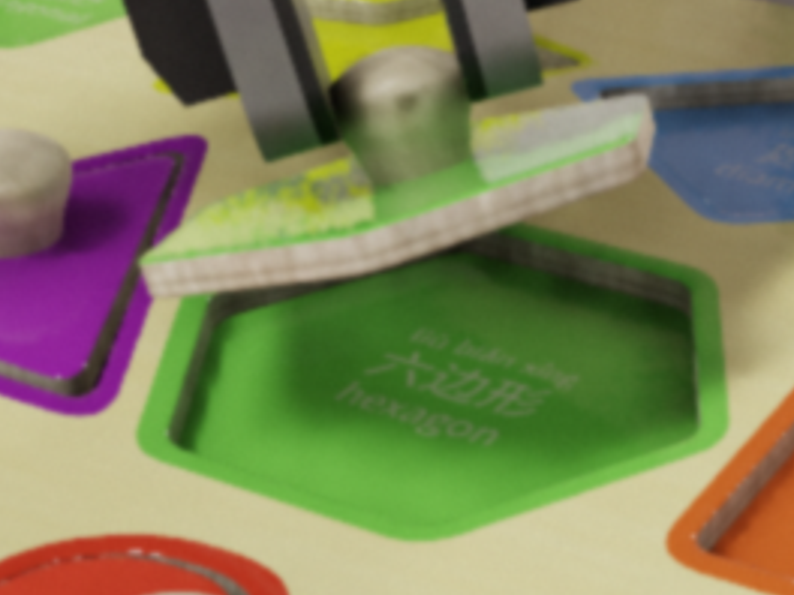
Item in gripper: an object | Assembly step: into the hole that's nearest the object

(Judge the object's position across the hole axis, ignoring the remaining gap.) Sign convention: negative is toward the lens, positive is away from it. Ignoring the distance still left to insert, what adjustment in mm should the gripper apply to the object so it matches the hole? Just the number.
-3.3
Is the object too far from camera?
Yes
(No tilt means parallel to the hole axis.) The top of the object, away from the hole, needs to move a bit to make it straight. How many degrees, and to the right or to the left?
12.4° to the right
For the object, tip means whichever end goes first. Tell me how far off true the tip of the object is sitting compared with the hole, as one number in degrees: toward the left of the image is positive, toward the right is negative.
-12.4°
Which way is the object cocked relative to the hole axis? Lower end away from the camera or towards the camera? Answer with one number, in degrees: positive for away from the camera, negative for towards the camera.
-18.1
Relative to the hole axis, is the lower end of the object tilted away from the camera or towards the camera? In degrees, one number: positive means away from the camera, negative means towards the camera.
-18.1
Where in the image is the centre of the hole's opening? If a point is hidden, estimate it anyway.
(445, 355)
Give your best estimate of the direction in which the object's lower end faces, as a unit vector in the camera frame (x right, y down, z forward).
[0.24, 0.93, 0.27]
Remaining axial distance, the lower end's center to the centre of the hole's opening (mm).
13.8 mm
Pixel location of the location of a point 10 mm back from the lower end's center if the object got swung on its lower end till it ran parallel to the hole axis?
(409, 109)
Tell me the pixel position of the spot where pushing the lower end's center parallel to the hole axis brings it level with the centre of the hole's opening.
(426, 338)
